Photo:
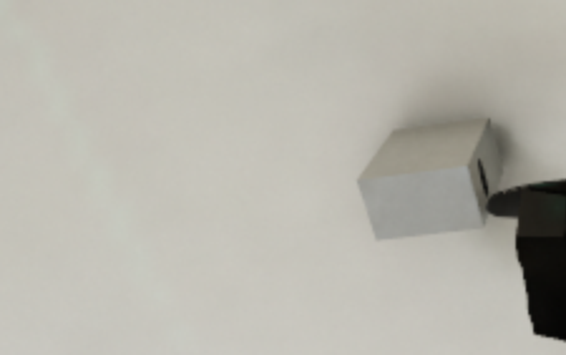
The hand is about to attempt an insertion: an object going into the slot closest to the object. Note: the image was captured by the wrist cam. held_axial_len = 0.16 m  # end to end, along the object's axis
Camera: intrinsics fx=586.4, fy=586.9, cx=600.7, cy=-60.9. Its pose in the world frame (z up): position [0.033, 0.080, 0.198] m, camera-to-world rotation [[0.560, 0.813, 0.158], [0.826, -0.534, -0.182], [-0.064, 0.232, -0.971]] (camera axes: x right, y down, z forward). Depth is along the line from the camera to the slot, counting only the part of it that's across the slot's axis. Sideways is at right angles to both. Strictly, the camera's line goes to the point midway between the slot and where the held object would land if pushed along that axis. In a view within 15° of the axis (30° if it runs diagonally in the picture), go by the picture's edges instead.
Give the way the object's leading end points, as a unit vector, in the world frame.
[-0.40, -0.92, 0.01]

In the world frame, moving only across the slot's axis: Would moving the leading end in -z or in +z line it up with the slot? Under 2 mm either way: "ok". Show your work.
Move down in the image ≈ -9.1 mm, along [0.75, -0.33, 0.57]
Move away from the camera ≈ 4.7 mm, along [0.52, -0.23, -0.82]
z: -9.1 × 0.57 + 4.7 × -0.82 = -9.0 mm
Final answer: -z

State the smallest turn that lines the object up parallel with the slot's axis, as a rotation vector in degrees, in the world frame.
[0, 0, 0]

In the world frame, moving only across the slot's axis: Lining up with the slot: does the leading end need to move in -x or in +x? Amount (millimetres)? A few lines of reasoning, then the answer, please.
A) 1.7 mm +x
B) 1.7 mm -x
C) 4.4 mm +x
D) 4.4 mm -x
Move down in the image ≈ -9.1 mm, along [0.75, -0.33, 0.57]
Move away from the camera ≈ 4.7 mm, along [0.52, -0.23, -0.82]
x: -9.1 × 0.75 + 4.7 × 0.52 = -4.4 mm
Final answer: D
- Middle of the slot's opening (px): (483, 178)
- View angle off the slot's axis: 70°
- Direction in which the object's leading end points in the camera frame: [-0.98, 0.17, 0.10]
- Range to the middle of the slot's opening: 22.6 cm
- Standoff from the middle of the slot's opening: 2.5 mm
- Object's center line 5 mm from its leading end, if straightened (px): (501, 205)
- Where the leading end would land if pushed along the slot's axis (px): (479, 207)
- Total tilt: 1°
